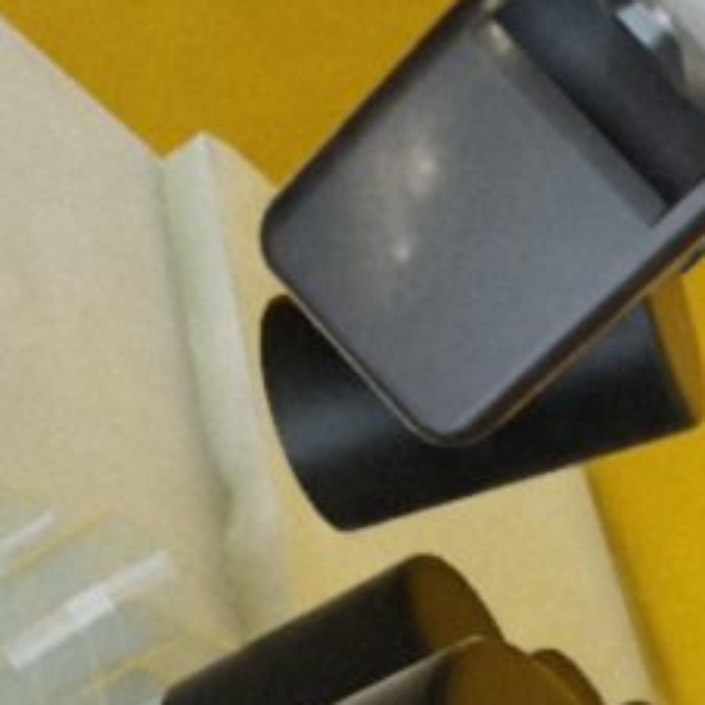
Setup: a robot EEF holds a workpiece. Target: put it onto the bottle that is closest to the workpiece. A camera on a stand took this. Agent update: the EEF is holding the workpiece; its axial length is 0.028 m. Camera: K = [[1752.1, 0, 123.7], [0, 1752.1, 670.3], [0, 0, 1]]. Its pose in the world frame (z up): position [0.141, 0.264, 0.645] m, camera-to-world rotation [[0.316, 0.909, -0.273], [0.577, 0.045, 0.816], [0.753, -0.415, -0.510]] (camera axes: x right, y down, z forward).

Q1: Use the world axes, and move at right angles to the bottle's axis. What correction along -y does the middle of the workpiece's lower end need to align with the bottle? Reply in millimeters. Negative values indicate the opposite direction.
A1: -1

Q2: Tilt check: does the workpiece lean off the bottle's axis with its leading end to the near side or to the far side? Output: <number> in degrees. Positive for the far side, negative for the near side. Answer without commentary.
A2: -1.4

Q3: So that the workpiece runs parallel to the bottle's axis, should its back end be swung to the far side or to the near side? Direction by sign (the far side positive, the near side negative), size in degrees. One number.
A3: -1.4

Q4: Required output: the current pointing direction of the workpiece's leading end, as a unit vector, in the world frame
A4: [-0.18, -0.10, -0.98]

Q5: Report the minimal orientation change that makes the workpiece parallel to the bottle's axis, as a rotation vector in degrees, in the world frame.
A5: [6, -10, 0]

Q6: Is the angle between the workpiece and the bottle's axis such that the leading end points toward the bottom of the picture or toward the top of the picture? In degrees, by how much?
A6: up, 11.9°

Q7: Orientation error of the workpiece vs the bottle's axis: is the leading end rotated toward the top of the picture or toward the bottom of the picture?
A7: up

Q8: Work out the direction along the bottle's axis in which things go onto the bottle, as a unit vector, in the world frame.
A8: [0.00, 0.00, -1.00]
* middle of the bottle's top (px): (140, 577)
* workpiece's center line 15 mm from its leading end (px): (500, 352)
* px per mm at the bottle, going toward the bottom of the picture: 12.0
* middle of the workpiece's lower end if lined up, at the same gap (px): (339, 461)
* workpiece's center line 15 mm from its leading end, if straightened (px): (482, 313)
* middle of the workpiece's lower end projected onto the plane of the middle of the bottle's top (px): (121, 532)
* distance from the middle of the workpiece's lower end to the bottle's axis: 4 mm
